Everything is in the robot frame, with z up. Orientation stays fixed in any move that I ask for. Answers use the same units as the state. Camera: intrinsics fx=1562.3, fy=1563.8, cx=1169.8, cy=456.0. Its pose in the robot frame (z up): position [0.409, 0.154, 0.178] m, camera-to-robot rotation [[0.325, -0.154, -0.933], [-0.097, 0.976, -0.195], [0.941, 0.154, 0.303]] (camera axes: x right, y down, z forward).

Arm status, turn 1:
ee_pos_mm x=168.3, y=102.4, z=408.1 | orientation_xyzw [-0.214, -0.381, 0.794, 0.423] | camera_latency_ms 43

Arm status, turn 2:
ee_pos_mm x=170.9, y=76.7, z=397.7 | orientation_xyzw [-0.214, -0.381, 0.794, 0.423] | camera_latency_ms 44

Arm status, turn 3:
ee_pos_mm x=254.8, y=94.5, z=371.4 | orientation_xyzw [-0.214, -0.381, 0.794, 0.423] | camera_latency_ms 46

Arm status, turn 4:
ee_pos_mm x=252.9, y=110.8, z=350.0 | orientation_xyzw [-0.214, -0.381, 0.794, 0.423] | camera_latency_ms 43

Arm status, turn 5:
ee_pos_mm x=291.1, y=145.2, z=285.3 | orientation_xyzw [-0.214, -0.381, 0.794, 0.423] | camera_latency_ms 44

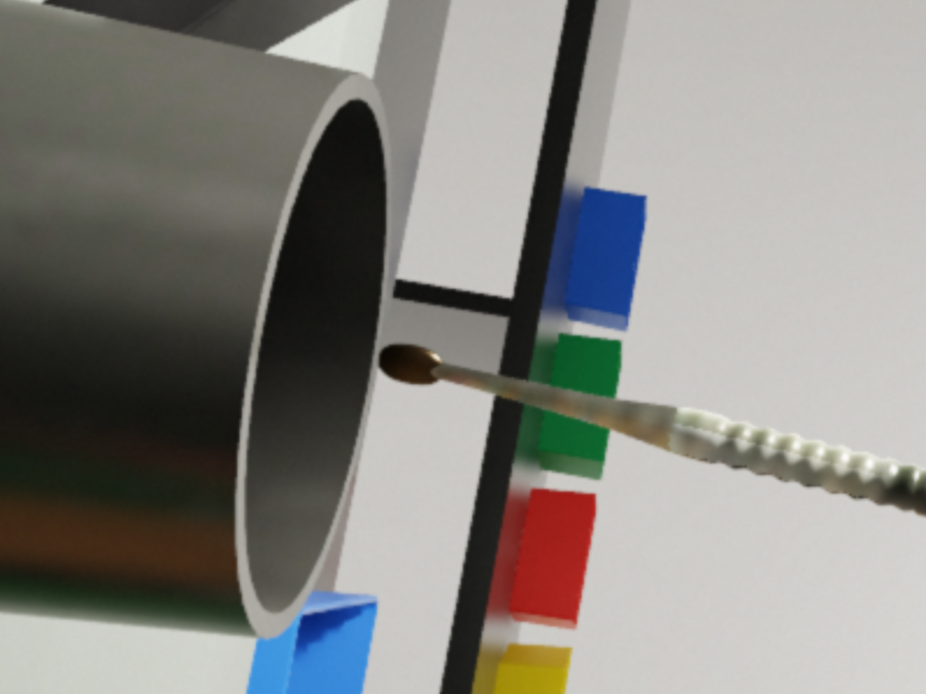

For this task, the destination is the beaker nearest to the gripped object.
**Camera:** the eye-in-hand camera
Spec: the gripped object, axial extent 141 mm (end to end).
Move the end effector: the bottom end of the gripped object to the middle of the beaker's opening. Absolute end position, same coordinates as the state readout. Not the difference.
x=291.5, y=145.9, z=281.3

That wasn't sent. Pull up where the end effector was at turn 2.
x=170.9, y=76.7, z=397.7

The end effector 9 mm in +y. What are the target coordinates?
x=291.1, y=154.2, z=285.3
